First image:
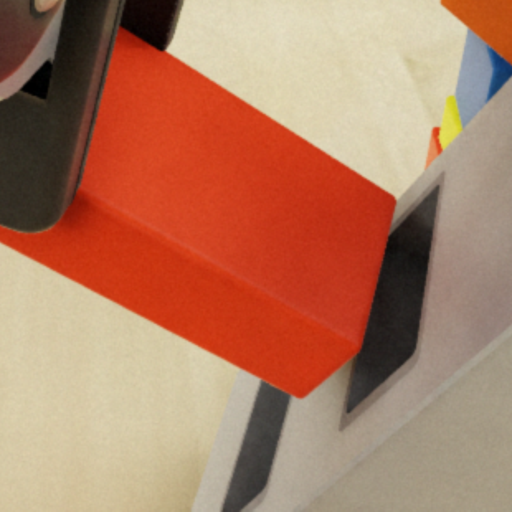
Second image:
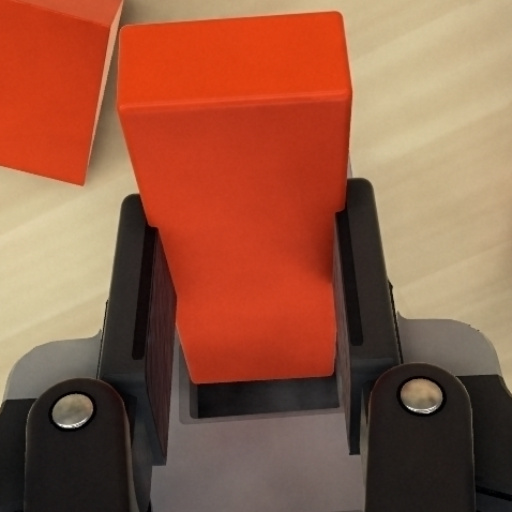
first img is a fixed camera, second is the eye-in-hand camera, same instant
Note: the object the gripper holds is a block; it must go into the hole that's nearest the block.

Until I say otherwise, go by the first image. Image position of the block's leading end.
(354,293)
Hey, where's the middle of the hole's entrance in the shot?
(395,291)
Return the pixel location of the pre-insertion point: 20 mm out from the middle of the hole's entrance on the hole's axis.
(269,226)
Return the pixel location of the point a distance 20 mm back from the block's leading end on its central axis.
(231,222)
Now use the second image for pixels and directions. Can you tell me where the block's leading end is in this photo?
(261,349)
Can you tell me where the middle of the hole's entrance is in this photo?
(263,376)
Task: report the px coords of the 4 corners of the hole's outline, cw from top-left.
(188,346), (334,334), (342,407), (189,419)
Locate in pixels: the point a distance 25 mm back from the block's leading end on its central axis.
(255,293)
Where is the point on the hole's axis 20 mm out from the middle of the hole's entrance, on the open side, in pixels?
(256,331)
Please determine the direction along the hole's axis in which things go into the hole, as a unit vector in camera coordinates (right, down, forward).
[0.08, 0.55, 0.83]
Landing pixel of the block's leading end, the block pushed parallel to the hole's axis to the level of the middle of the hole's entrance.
(262,358)
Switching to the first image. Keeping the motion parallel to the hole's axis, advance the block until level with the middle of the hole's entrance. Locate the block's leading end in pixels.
(380,306)
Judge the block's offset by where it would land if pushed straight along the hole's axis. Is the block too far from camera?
Yes
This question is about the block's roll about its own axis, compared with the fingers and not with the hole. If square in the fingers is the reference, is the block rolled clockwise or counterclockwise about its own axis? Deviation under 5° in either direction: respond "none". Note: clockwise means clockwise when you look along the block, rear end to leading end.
none
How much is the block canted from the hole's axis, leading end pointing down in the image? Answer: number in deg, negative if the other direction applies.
3.0
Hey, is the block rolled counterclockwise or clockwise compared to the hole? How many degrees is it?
0.4° clockwise
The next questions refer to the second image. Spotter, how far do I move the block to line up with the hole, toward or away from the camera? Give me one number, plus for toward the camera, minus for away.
+4.1 mm
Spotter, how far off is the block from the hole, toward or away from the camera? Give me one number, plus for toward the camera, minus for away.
-4.1 mm
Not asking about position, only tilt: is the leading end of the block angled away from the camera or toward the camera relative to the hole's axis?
away
